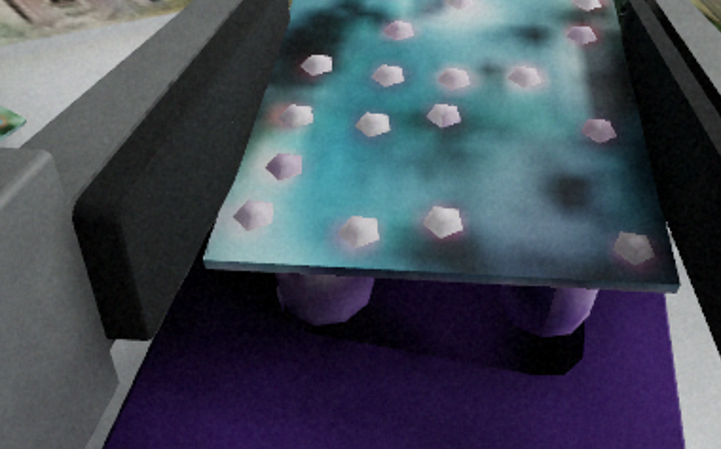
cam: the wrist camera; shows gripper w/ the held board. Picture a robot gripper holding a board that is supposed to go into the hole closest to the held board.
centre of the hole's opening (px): [452, 183]
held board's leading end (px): [444, 166]
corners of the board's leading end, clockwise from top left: [345, 44], [561, 57], [593, 347], [272, 326]
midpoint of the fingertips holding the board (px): [454, 32]
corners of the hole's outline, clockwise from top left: [361, 42], [576, 90], [586, 388], [264, 323]
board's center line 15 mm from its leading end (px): [449, 84]
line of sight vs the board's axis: 39.6°
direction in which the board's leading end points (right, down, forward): [-0.04, 0.72, 0.70]
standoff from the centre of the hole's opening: 3.2 mm
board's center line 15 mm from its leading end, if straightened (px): [467, 86]
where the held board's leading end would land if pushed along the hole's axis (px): [440, 181]
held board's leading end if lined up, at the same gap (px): [457, 168]
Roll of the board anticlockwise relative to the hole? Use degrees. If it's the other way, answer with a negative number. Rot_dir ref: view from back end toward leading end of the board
3.9
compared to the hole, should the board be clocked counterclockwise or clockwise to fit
clockwise
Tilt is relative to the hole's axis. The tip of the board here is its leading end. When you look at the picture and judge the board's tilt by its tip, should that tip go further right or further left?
The tip should go further left.
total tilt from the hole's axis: 8.5°
